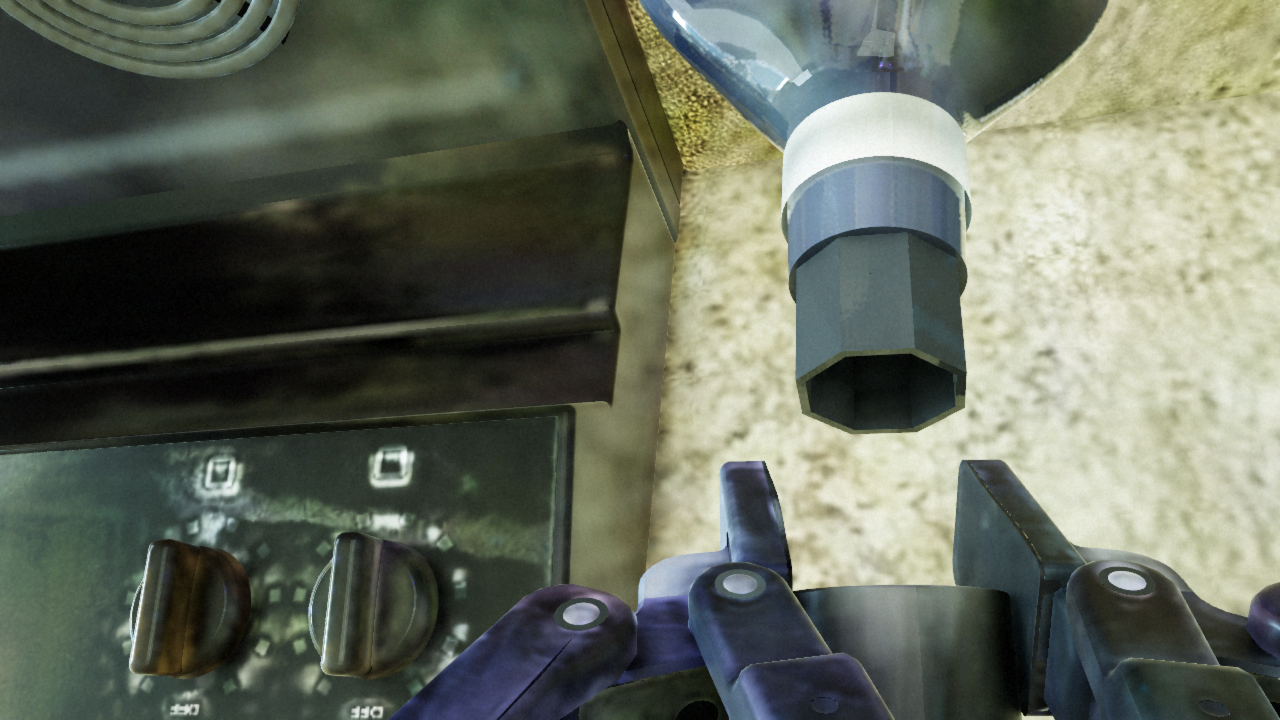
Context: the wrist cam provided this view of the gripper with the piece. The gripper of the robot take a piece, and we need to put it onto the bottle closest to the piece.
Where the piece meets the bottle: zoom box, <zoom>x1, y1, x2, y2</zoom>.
<zoom>520, 120, 1120, 720</zoom>
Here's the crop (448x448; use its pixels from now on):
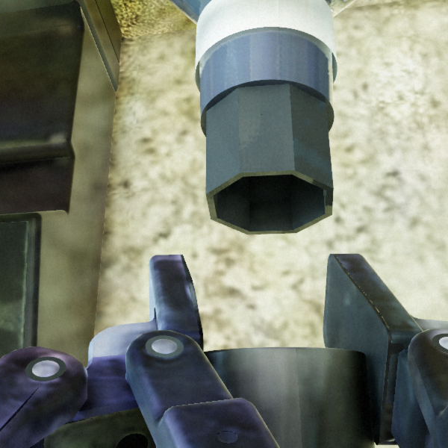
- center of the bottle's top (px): (269, 204)
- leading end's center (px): (275, 355)
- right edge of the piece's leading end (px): (365, 354)
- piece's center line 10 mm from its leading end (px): (279, 411)
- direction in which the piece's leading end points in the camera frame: [0.01, -0.95, 0.31]
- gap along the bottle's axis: 31.0 mm
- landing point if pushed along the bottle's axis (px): (269, 212)
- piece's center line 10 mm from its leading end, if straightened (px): (277, 408)
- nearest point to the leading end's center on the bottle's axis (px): (275, 349)
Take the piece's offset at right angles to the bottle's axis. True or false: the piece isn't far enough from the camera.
False
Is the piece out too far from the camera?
Yes
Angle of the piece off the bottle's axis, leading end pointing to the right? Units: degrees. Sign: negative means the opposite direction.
-1
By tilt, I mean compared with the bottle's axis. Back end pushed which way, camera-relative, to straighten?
Toward the camera.
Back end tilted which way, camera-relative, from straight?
Away from the camera.
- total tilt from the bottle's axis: 15°
